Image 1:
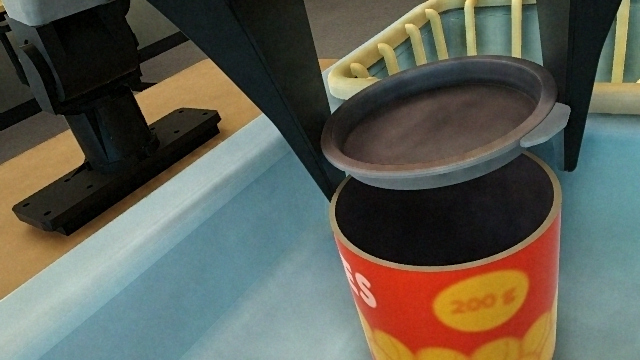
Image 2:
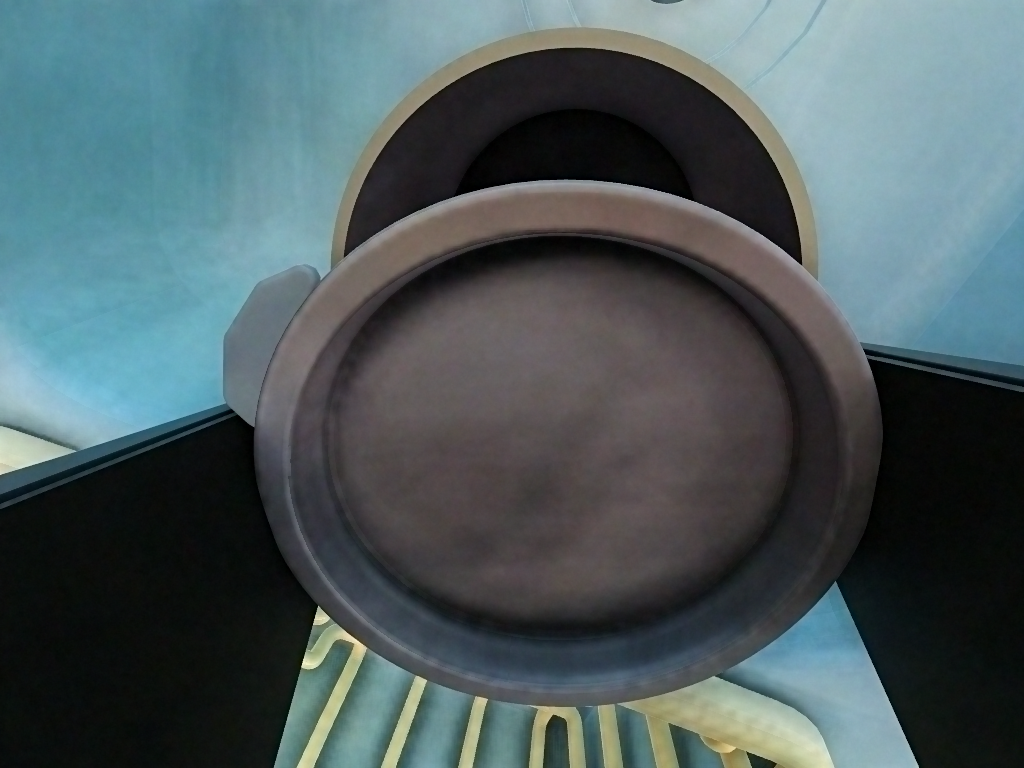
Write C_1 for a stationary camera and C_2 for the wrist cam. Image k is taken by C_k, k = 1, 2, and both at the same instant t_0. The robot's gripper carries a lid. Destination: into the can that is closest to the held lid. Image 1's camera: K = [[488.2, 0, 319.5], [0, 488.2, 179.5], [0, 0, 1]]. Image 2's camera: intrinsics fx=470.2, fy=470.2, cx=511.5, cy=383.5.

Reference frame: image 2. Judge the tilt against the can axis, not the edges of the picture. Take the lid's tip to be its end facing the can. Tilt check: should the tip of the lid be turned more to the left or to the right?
right
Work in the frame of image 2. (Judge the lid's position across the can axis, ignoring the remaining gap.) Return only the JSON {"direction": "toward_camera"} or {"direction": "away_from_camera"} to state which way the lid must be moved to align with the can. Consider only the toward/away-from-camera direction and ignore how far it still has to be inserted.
{"direction": "toward_camera"}
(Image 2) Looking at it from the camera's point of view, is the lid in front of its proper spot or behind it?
behind
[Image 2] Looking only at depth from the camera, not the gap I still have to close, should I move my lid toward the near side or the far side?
Toward the near side.
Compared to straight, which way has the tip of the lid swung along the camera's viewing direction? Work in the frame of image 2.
Away from the camera
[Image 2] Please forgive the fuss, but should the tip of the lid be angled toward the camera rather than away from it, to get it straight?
Yes
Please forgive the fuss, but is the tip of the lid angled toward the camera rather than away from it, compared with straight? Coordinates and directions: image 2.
No
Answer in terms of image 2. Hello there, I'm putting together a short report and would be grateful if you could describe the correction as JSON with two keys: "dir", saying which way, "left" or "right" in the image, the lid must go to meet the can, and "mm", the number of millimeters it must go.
{"dir": "left", "mm": 1.9}
